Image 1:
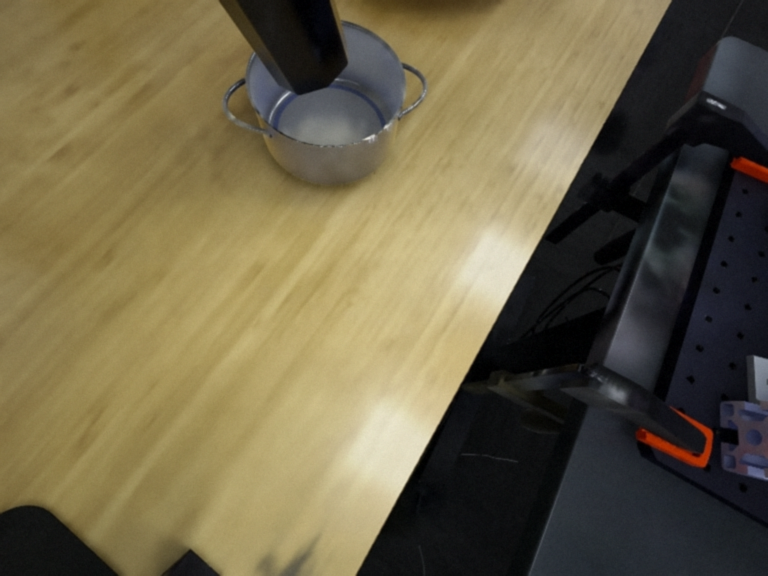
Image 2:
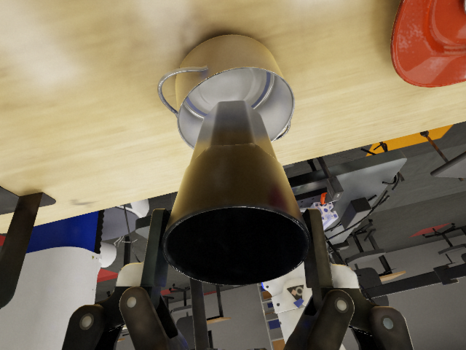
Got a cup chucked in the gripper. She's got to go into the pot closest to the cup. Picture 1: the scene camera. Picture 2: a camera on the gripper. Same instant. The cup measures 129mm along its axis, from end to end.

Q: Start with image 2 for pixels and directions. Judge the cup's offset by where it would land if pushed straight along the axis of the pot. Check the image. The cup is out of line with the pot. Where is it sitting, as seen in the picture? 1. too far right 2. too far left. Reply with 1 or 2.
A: 2
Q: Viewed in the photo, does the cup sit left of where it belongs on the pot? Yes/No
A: Yes
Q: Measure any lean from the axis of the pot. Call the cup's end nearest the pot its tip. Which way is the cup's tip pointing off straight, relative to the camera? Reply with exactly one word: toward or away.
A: away
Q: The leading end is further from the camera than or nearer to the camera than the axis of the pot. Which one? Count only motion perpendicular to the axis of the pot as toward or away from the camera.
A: Nearer
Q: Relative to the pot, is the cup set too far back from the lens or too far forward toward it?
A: Too far forward toward the lens, 8.0 mm.
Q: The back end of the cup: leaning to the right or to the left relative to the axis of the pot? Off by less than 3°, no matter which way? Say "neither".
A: Left
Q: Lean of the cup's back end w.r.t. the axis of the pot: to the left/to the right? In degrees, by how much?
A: 6° left
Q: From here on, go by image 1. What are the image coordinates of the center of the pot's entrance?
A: (327, 78)
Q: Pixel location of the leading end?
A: (312, 64)
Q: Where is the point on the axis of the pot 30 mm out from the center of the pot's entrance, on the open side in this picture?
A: (325, 41)
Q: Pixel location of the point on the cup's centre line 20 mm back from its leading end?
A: (299, 37)
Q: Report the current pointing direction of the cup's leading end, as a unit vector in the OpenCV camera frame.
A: [0.24, 0.32, 0.92]
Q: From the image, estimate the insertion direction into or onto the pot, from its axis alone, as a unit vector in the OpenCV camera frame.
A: [-0.09, 0.28, 0.96]
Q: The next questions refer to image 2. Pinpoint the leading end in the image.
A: (232, 126)
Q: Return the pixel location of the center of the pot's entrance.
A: (237, 121)
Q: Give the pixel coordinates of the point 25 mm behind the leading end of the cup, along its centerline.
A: (233, 142)
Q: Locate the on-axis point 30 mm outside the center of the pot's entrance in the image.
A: (244, 144)
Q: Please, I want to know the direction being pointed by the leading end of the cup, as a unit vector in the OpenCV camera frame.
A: [-0.02, -0.66, 0.75]
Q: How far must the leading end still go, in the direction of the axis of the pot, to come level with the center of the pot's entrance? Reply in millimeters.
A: 12.5 mm
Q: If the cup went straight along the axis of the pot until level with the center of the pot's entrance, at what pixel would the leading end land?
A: (230, 117)
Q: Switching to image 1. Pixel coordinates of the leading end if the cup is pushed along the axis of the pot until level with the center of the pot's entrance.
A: (314, 79)
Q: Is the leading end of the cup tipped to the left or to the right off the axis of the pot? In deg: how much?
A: 19° right
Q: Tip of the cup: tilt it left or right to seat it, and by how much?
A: Left by 19°
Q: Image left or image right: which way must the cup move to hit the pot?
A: Image right
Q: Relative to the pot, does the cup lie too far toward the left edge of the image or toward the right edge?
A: It lies too far toward the left edge.
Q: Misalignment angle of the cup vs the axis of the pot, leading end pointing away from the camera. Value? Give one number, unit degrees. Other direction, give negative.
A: -5
